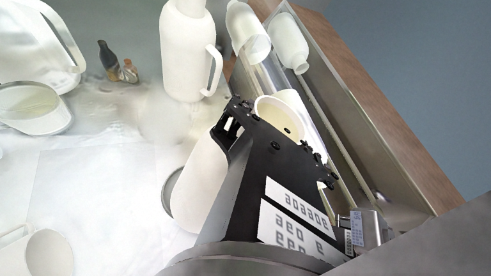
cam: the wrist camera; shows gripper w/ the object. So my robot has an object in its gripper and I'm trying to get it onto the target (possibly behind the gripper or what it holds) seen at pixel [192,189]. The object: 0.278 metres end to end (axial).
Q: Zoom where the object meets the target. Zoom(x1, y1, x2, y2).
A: zoom(140, 66, 350, 276)
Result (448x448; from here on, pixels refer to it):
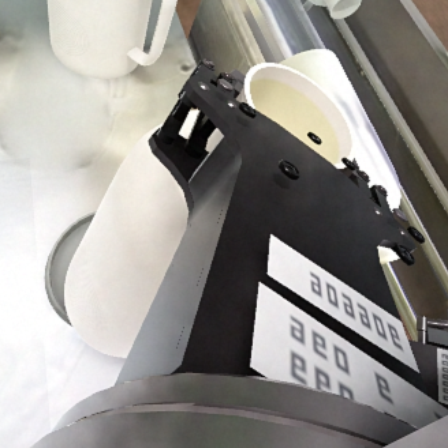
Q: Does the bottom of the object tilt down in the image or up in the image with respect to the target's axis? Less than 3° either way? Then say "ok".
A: down
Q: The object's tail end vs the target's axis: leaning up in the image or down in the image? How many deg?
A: up, 9°
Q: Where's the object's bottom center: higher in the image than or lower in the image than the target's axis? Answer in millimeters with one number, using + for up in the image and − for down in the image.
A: -20.7
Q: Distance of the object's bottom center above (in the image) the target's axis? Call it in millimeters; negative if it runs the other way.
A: -20.7
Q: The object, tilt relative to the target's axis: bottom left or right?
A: left
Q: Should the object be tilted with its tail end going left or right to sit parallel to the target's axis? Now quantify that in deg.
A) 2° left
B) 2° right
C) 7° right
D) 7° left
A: D
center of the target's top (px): (112, 264)
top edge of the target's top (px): (120, 208)
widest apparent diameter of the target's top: 128 px
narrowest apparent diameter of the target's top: 115 px
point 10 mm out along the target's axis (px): (112, 262)
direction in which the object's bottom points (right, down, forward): [-0.46, 0.55, 0.69]
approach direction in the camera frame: [-0.35, 0.45, 0.82]
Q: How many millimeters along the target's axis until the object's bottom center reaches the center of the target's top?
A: Unclear when looking along the axis: roughly 10 to 51 mm. A side view would help.
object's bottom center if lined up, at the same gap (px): (113, 261)
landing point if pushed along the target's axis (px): (132, 285)
